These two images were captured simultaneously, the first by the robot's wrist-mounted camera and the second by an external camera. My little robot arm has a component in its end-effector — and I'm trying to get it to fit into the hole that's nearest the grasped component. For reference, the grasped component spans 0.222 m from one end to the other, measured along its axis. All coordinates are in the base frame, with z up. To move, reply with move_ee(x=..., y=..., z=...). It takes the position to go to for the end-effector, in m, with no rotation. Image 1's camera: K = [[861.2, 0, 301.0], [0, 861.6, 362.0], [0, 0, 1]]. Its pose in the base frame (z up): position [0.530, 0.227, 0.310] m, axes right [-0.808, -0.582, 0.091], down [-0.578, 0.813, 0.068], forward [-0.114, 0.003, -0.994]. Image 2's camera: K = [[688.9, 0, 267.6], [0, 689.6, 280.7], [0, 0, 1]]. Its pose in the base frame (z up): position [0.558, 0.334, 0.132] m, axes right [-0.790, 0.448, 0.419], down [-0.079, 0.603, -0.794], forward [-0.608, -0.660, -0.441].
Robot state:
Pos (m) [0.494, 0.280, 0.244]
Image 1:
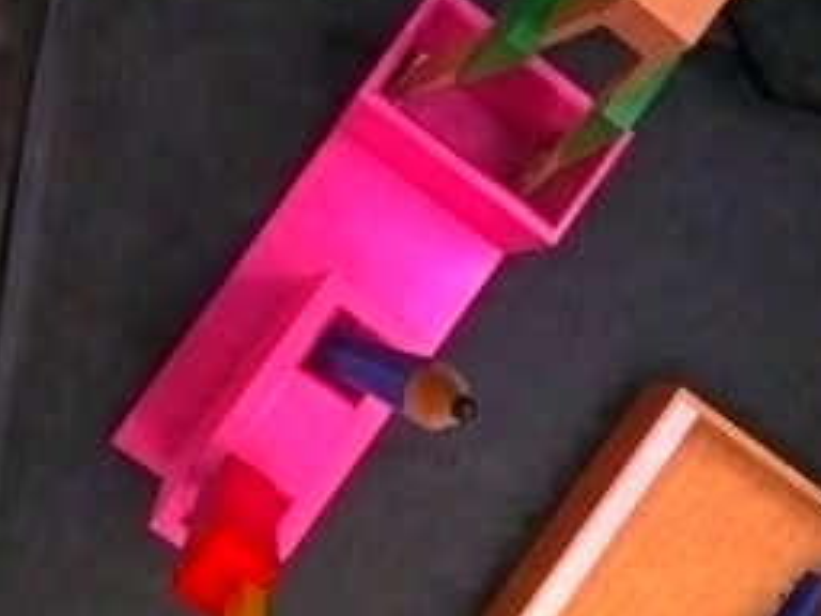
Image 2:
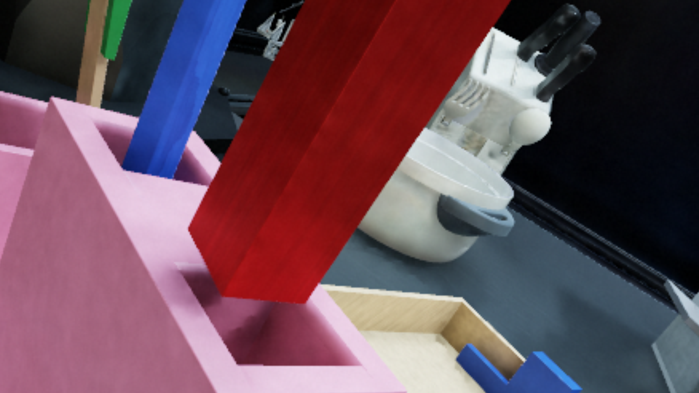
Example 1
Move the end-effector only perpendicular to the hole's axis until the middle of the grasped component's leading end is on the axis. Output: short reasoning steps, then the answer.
Now at [0.494, 0.280, 0.244]
Move by [-0.004, 0.005, 0.000]
x: 0.494 - 0.004 = 0.490
y: 0.280 + 0.005 = 0.285
z: 0.244 + 0.000 = 0.244
Final answer: move_ee(x=0.490, y=0.285, z=0.244)
